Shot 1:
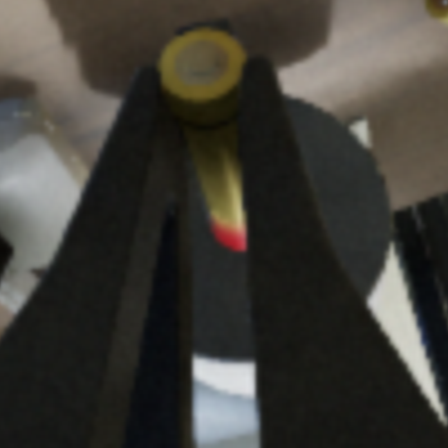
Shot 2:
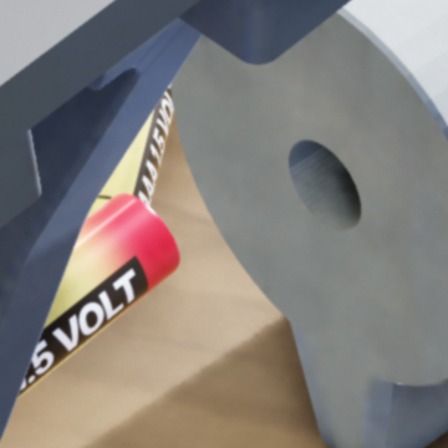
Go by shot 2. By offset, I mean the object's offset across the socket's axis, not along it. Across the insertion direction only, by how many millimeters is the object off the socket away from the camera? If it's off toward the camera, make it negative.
-5.3 mm

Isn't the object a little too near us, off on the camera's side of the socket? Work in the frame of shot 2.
Yes

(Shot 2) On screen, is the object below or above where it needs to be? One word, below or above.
above

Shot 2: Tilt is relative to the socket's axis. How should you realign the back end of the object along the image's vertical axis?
Tilt it up

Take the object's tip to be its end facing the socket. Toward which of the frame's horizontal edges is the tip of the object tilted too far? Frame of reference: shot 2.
Toward the top edge

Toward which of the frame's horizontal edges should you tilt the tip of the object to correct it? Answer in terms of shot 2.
Toward the bottom edge

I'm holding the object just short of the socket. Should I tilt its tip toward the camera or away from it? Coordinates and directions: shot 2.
Away from the camera.

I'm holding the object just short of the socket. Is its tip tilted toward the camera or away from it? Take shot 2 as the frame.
Toward the camera.

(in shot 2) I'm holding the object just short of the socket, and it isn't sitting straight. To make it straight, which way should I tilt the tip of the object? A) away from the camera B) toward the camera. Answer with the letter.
A
